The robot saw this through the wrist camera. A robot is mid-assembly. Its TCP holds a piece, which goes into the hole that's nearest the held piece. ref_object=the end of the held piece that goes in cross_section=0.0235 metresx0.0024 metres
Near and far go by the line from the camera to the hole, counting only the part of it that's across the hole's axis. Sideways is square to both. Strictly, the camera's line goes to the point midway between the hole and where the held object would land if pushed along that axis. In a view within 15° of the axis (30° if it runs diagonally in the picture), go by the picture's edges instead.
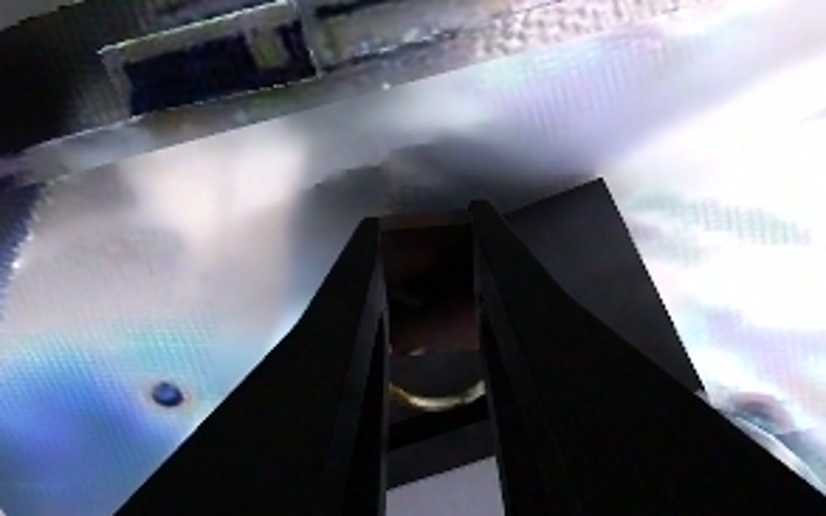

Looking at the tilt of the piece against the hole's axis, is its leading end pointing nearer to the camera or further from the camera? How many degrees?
15.3° further
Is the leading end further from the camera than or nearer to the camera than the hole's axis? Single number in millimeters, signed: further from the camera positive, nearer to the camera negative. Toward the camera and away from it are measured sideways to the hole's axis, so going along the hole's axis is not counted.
0
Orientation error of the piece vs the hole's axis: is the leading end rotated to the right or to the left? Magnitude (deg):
16.4° left
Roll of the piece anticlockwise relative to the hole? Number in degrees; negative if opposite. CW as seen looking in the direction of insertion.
1.3
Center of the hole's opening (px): (446, 418)
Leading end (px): (440, 408)
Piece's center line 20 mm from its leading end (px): (434, 336)
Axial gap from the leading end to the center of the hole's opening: 3 mm
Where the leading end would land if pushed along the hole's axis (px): (446, 419)
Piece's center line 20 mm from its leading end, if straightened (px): (394, 333)
